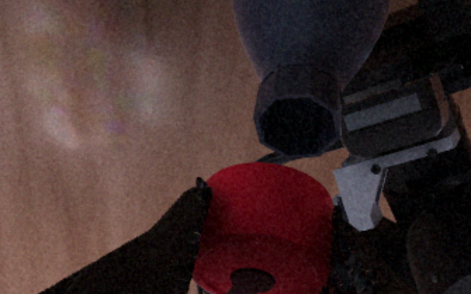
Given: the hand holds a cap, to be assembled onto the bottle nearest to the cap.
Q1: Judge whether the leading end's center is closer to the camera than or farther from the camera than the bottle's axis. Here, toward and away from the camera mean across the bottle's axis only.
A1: Closer
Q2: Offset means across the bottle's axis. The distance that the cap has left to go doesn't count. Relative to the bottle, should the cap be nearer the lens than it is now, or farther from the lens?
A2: Farther
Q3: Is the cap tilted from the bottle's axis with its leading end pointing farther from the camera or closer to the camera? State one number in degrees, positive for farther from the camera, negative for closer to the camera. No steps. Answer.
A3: -6
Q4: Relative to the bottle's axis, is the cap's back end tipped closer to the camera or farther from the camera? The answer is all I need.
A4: Farther
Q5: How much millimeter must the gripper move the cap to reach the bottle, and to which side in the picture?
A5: 5.8 mm to the right
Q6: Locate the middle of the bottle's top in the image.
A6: [297, 127]
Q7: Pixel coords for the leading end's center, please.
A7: [266, 204]
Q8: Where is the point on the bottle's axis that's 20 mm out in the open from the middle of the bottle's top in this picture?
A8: [292, 175]
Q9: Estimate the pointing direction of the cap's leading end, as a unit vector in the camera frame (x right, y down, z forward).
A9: [0.10, -0.74, 0.66]
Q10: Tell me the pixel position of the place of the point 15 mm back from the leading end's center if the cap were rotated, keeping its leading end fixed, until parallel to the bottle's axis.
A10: [259, 255]
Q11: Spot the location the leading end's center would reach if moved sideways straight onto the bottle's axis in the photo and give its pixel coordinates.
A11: [287, 234]
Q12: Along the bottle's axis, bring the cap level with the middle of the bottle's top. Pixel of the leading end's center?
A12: [280, 98]
